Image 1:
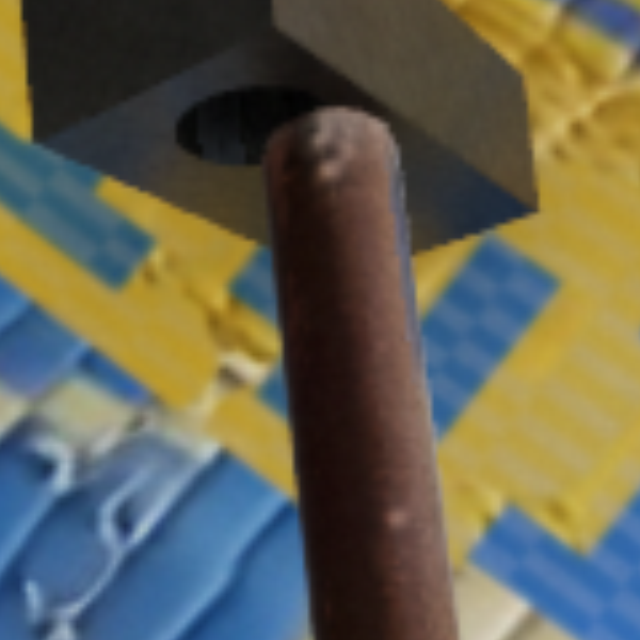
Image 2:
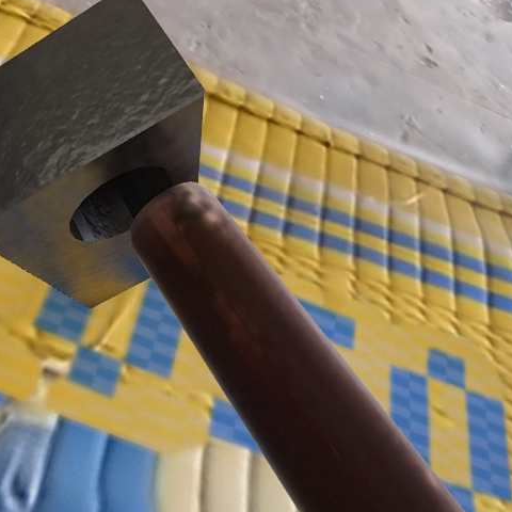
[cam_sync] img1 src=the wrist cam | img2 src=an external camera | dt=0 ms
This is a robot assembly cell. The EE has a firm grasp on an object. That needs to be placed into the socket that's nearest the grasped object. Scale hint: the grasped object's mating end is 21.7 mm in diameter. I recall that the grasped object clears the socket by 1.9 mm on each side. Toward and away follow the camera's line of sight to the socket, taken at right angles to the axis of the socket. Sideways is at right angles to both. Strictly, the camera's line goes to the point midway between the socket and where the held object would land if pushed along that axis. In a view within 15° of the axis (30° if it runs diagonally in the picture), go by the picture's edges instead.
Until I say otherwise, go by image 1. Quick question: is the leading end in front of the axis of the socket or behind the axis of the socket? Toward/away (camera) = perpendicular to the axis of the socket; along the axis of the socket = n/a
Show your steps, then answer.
Image 1: leading end at (327, 146), socket at (255, 129)
Image 2: leading end at (166, 214), socket at (121, 208)
Let g be the gap along the axis, d the offset away from image 1's camera, and s the offset to the right in image 1
s ≈ 11.2 mm
In image 1 it looks 3.5 mm out along the axis: 0.89 g + 0.45 d - 0.01 s = 3.5
In image 2 it looks 8.4 mm across the axis (right is positive): -0.58 d + 0.81 s = 8.4
Solving: g = 3.5 mm, d = 1.2 mm
So: Behind
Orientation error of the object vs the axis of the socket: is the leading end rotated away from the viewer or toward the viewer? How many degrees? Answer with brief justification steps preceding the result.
If it were straight, the object would be seen about 64° from end-on
It's seen about 58° from end-on
Its back end leans 64 - 58 = 6° toward the viewer, so its leading end points away from the viewer
So: Away, 6°
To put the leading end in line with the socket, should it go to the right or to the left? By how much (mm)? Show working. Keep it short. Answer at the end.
Leading end at (327, 146), socket at (255, 129)
Gap along the axis ≈ 3.5 mm
Pushed straight in, it lands at (325, 125)
Its miss has a component of 70.3 px to the right
Scale that way ≈ 6.26 px/mm
Offset = 70.3 / 6.26 = 11.2 mm
So: Left, 11.2 mm
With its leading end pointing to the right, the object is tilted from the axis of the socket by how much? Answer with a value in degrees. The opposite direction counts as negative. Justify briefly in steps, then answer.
Leading end at (327, 146)
50 mm back along its center line: (362, 443)
If it were straight, that would be at (359, 453)
The difference has a component of 3.3 px to the right
At about 6.45 px/mm, that's 3.3 / 6.45 = 0.5 mm
Its back end leans asin(0.5 / 50) = 1° that way, so its leading end points to the left
So: -1
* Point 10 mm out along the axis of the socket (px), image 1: (261, 189)
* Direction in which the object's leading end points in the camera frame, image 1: [-0.11, -0.98, 0.18]
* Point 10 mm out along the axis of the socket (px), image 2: (141, 244)
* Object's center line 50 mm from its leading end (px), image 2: (303, 409)
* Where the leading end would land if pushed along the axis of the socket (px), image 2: (159, 202)
